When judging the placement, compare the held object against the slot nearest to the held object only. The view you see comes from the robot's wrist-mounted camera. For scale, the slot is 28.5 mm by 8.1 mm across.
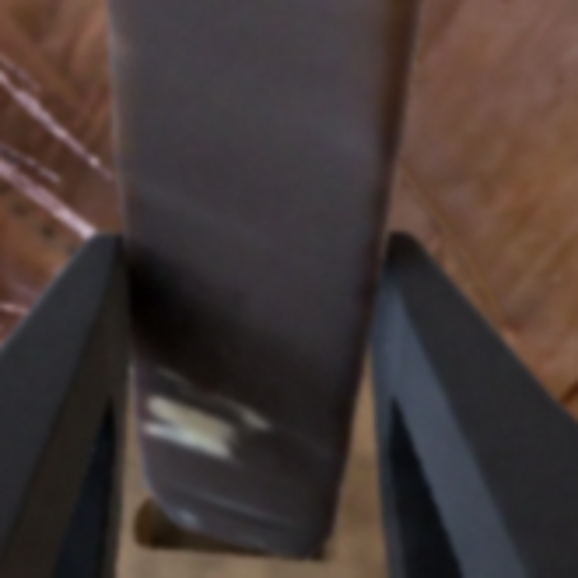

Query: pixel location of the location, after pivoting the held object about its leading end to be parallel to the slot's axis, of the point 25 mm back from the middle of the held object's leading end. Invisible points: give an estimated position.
(238, 400)
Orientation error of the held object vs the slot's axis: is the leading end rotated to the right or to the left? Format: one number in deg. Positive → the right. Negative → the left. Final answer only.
0
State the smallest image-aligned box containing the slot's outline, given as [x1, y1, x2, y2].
[133, 496, 339, 562]
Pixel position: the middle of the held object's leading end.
(234, 534)
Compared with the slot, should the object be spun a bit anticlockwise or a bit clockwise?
anticlockwise
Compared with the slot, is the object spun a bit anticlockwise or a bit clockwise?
clockwise
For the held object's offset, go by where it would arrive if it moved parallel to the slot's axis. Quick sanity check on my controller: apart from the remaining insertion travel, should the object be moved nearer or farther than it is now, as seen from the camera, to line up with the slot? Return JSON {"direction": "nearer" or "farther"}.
{"direction": "farther"}
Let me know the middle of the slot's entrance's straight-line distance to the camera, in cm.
17.5 cm
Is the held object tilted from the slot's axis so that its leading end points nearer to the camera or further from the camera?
Further
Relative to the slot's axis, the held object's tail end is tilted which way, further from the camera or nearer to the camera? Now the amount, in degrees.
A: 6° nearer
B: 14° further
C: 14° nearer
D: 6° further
A
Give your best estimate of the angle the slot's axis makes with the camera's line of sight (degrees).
33
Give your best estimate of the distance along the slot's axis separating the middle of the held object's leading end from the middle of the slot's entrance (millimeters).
19
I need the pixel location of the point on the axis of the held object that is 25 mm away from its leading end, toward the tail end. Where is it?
(237, 422)
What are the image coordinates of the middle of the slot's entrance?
(236, 528)
